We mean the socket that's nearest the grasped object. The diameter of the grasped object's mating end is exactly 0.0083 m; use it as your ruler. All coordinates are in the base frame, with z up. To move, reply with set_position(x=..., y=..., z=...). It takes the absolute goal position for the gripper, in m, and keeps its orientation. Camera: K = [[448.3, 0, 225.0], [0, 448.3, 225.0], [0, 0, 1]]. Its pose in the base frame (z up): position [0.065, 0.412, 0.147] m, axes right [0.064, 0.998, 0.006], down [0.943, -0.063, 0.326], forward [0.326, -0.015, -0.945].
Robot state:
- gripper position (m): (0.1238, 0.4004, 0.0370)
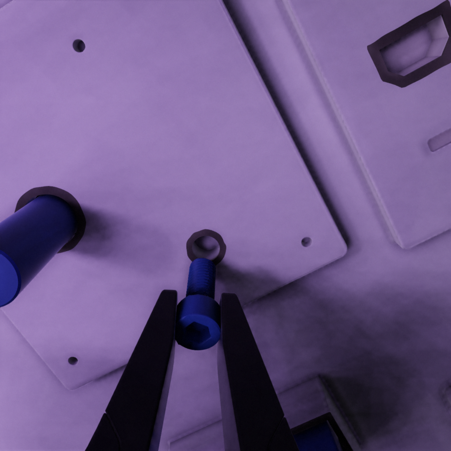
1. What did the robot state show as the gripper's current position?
(0.1238, 0.4004, 0.0370)
